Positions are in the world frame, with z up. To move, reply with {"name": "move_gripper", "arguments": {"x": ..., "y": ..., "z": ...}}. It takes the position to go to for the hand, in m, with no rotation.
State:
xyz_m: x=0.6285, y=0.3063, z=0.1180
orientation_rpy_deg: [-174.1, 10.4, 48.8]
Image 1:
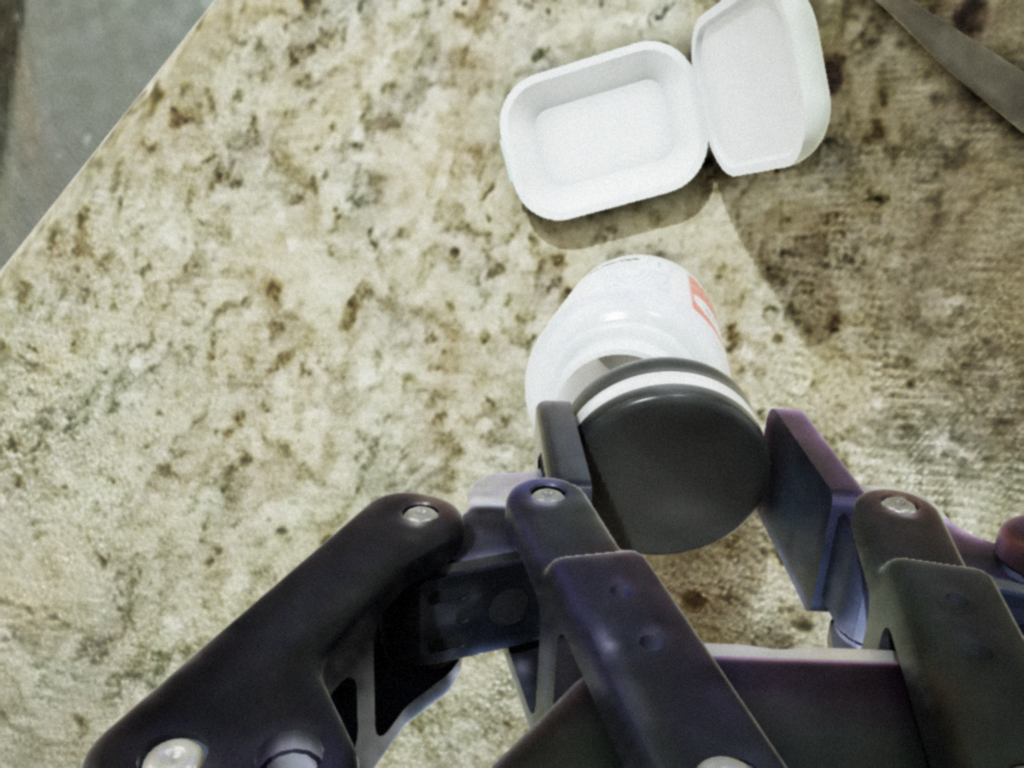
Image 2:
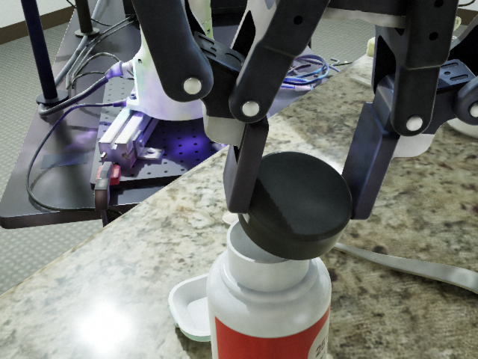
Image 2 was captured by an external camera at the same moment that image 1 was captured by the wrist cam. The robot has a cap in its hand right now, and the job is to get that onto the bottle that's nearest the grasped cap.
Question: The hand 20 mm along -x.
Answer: {"name": "move_gripper", "arguments": {"x": 0.6085, "y": 0.3063, "z": 0.1180}}
